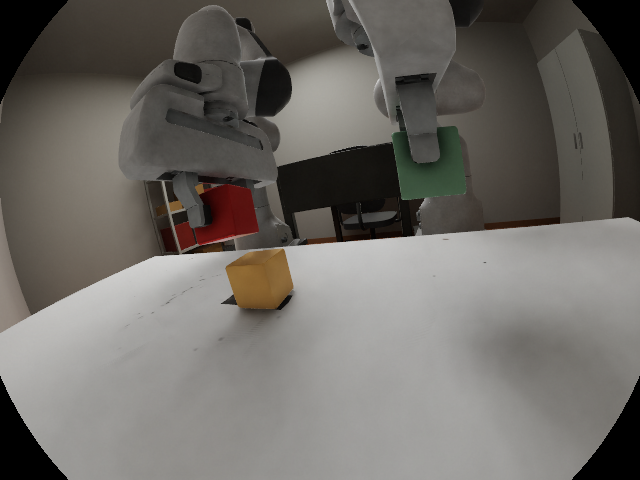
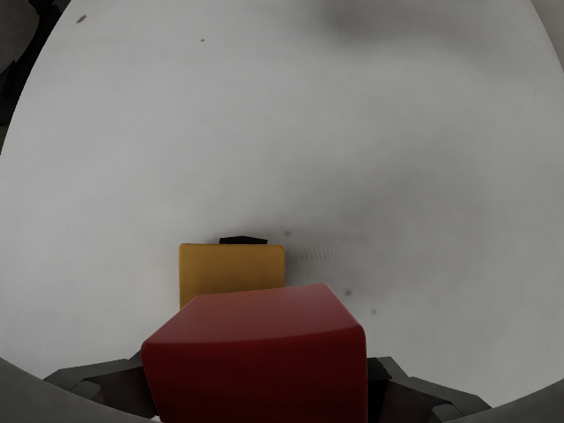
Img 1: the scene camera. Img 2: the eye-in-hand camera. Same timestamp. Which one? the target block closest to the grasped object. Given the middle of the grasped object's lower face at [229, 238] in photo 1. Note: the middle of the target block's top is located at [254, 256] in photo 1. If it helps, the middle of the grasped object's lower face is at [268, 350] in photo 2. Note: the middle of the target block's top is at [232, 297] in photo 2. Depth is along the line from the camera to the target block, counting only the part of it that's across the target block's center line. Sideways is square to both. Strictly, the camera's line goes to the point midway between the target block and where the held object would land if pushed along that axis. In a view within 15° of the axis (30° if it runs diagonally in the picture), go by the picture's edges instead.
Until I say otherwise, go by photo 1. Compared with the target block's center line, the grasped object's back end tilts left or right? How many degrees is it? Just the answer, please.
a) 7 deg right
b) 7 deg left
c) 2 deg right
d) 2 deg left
c
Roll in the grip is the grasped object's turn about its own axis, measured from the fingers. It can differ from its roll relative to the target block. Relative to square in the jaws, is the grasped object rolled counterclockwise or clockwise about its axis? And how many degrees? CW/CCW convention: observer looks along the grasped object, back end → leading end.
10 deg counterclockwise
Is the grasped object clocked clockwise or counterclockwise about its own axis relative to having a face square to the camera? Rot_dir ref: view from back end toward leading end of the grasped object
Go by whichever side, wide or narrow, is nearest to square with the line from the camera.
Clockwise
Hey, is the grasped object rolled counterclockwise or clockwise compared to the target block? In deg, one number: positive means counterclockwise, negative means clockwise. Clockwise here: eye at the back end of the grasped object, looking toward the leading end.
7
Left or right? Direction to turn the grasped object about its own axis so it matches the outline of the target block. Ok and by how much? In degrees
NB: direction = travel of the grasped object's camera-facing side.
7 deg left
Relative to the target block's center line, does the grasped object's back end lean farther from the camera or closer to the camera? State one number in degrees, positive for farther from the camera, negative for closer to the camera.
11
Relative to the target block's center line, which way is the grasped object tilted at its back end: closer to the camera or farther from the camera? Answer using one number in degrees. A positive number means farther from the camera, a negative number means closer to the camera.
11
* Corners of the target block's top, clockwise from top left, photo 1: [223, 266], [248, 251], [284, 247], [263, 263]
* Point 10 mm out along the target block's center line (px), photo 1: [252, 247]
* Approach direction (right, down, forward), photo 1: [0.19, 0.95, 0.23]
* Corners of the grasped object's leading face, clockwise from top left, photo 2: [195, 294], [327, 280], [336, 394], [218, 404]
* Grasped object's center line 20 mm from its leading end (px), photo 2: [266, 377]
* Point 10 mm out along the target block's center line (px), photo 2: [232, 302]
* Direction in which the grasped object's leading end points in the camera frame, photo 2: [-0.01, 0.04, 1.00]
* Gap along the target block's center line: 24.8 mm
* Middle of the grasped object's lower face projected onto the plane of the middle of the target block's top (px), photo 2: [261, 331]
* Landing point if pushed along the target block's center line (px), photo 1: [236, 262]
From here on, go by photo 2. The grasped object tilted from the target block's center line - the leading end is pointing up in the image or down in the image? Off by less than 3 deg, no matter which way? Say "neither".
Up
